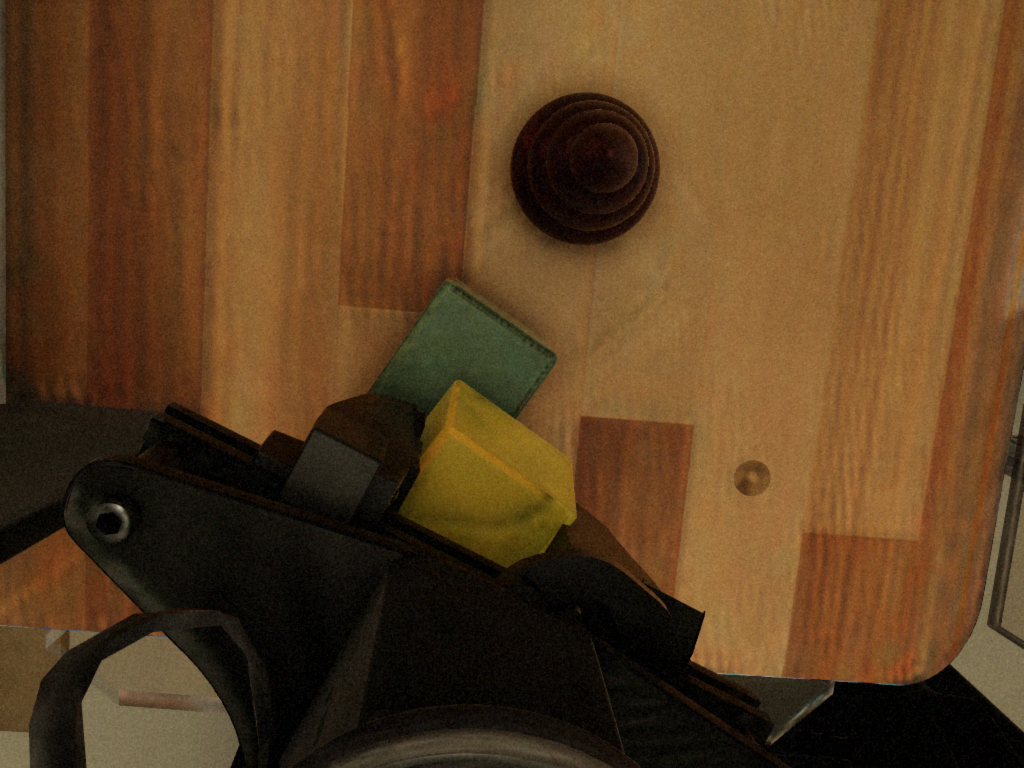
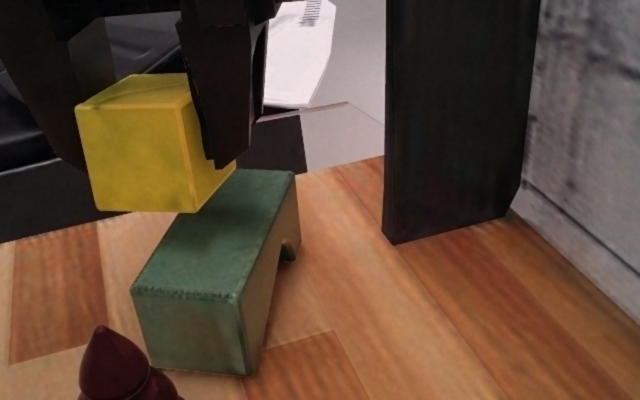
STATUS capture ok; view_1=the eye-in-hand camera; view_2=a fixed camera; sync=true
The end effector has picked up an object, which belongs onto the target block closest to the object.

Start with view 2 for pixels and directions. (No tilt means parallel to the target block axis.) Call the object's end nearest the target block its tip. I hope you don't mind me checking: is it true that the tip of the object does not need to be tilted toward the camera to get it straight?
Yes
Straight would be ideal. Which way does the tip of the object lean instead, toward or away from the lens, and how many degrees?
Toward the lens, 8.1°
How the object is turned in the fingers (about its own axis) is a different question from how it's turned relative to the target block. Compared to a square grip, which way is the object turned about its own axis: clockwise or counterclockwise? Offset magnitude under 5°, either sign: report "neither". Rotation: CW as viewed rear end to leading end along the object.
Clockwise
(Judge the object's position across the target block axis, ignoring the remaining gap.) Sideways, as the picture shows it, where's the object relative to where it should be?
Too far left
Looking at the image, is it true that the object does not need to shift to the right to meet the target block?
No
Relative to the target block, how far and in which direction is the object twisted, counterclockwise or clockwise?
It's twisted 2.0° clockwise.
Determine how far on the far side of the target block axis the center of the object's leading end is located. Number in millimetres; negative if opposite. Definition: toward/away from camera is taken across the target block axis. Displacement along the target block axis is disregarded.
3.1
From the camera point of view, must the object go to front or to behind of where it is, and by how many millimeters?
To front, 3.1 mm
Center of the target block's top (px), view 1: (421, 436)
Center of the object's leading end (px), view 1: (472, 472)
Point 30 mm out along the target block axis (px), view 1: (410, 471)
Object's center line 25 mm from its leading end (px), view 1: (466, 526)
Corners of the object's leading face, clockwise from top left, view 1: (457, 376), (573, 459), (486, 562), (373, 485)
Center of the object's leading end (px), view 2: (170, 189)
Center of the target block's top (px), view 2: (220, 222)
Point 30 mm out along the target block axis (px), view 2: (203, 126)
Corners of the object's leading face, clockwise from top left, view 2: (95, 211), (146, 168), (237, 169), (198, 214)
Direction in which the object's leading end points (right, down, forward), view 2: [0.09, 0.90, 0.42]
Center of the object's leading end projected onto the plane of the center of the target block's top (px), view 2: (177, 224)
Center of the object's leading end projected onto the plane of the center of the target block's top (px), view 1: (473, 458)
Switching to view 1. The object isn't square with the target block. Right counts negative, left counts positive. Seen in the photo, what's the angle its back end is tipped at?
1.8°
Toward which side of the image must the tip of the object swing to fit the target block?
Left
